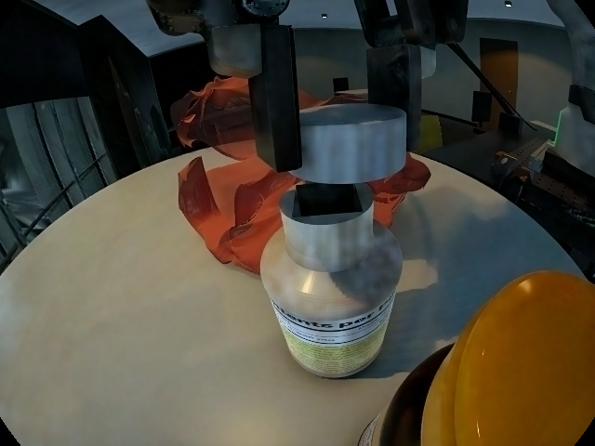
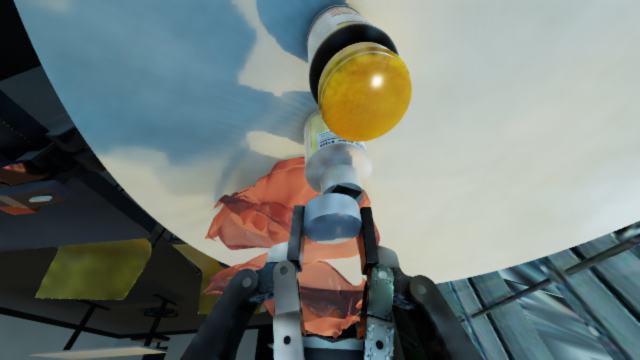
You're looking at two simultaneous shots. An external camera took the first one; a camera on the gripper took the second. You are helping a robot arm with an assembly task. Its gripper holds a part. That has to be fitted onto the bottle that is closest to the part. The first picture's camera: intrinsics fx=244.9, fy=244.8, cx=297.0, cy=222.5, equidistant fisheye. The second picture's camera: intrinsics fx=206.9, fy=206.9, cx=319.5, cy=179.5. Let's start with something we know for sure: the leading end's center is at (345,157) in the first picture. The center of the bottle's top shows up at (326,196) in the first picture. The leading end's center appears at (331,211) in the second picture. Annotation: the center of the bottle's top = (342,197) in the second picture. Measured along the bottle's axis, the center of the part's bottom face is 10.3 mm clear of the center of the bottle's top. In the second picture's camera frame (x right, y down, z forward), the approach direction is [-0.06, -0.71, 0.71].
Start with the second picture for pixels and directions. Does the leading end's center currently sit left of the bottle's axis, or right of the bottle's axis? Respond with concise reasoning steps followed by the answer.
Leading end at (331,211), bottle at (342,197)
Gap along the axis ≈ 10.3 mm
Pushed straight on, it lands at (329,199)
Its miss has a component of 13.6 px left
Scale that way ≈ 1.34 px/mm
Offset = 13.6 / 1.34 = 10.1 mm
So: left

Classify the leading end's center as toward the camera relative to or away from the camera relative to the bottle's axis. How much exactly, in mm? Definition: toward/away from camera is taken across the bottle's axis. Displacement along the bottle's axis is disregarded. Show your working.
The second picture: leading end at (331,211), bottle at (342,197)
The first picture: leading end at (345,157), bottle at (326,196)
Let g be the gap along the axis, d the offset away from the second picture's camera, and s the offset to the right in the second picture
s ≈ -10.1 mm
In the second picture it looks 8.3 mm out along the axis: 0.77 g + 0.63 d + 0.03 s = 8.3
In the first picture it looks 7.7 mm across the axis (right is positive): -0.57 d - 0.82 s = 7.7
Solving: g = 10.3 mm, d = 1.0 mm
So: away, 1.0 mm
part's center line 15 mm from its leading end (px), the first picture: (341,113)
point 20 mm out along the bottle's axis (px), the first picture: (319,137)
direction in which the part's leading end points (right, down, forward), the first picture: [0.14, 0.82, 0.56]
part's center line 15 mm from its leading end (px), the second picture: (333,229)
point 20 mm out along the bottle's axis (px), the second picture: (347,219)
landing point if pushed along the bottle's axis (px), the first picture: (346,185)

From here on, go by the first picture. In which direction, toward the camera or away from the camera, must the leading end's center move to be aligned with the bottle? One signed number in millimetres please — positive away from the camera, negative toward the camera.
-7.0

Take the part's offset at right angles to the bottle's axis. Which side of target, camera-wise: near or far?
Far.
